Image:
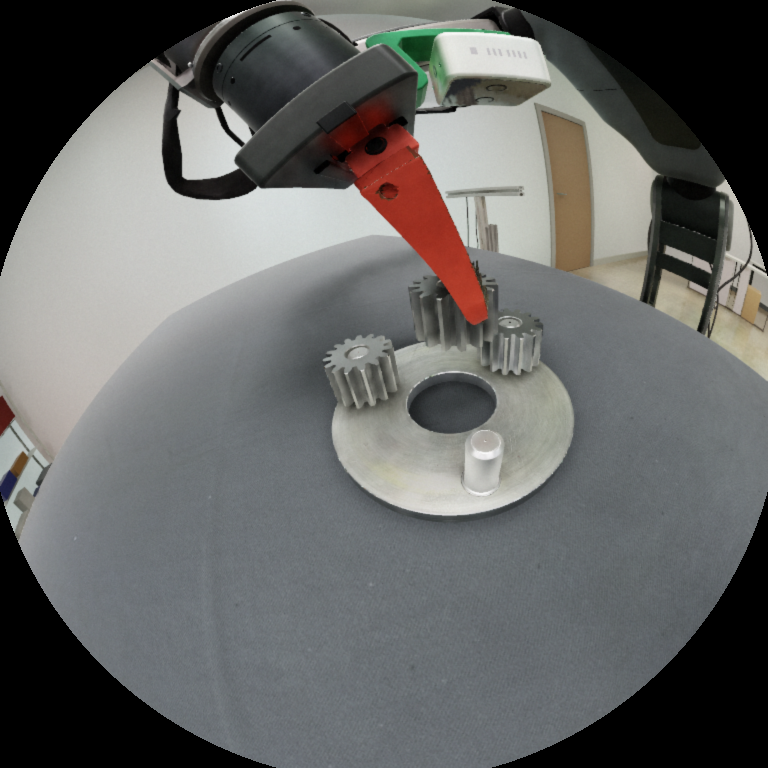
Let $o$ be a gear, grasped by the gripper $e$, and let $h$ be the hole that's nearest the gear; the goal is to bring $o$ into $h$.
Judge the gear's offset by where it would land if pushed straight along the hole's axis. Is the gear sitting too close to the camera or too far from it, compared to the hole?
Too far
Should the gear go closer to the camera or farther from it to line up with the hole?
Closer
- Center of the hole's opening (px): (451, 398)
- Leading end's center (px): (456, 329)
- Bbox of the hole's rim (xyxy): [406, 371, 496, 433]
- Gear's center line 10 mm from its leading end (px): (455, 312)
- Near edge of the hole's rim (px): (452, 433)
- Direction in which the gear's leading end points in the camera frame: [0.19, 0.78, 0.60]
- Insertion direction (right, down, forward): [0.20, 0.78, 0.59]
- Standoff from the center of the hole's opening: 37 mm
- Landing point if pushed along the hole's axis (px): (459, 386)
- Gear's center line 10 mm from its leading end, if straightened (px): (454, 312)
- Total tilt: 1°
